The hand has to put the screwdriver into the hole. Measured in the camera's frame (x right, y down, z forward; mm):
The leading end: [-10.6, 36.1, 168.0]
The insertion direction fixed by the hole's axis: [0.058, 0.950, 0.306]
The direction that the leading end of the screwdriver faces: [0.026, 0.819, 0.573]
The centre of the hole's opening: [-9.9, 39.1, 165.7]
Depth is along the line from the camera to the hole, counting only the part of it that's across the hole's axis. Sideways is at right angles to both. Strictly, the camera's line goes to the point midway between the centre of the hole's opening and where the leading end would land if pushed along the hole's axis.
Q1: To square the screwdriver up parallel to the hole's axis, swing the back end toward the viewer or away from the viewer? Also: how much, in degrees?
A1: 17.2° away
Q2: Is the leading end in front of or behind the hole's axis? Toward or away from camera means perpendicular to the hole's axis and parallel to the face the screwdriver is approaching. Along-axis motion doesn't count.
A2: behind
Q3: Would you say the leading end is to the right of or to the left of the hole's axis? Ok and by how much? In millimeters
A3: 0.3 mm left
